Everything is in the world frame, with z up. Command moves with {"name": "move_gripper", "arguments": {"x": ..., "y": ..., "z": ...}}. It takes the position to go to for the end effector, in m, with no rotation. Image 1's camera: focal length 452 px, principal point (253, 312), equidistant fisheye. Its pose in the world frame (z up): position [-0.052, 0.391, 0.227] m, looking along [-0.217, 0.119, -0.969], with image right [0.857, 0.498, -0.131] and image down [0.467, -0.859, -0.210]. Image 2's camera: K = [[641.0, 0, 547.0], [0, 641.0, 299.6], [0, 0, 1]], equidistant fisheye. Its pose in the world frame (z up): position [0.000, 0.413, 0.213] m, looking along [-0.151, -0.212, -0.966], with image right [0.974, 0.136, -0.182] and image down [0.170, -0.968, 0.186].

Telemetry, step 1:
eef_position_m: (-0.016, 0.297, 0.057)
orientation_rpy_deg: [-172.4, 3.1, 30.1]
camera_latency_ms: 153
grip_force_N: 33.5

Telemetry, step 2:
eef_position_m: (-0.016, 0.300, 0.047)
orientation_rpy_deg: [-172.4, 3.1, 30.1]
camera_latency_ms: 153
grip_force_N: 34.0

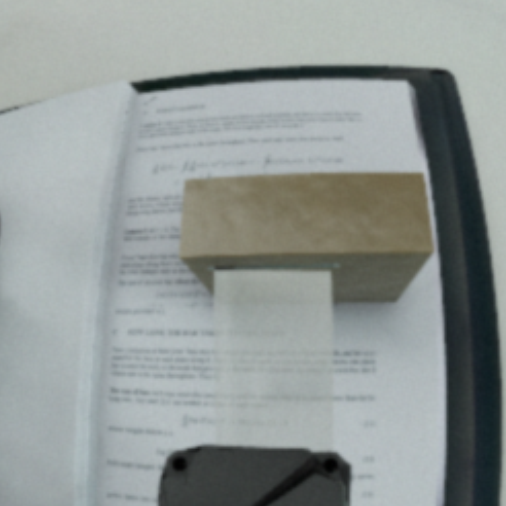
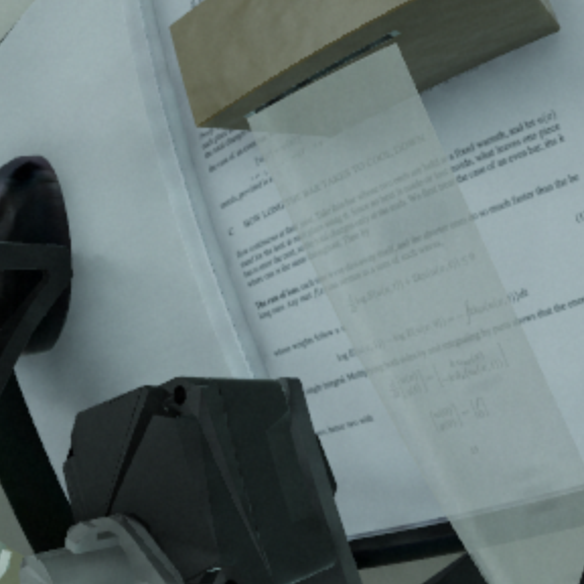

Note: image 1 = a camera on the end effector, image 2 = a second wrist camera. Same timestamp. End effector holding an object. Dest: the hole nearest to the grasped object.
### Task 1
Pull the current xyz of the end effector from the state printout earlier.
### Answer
(-0.016, 0.300, 0.047)

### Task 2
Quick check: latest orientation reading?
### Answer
[-172.4, 3.1, 30.1]

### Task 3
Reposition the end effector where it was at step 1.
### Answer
{"name": "move_gripper", "arguments": {"x": -0.016, "y": 0.297, "z": 0.057}}
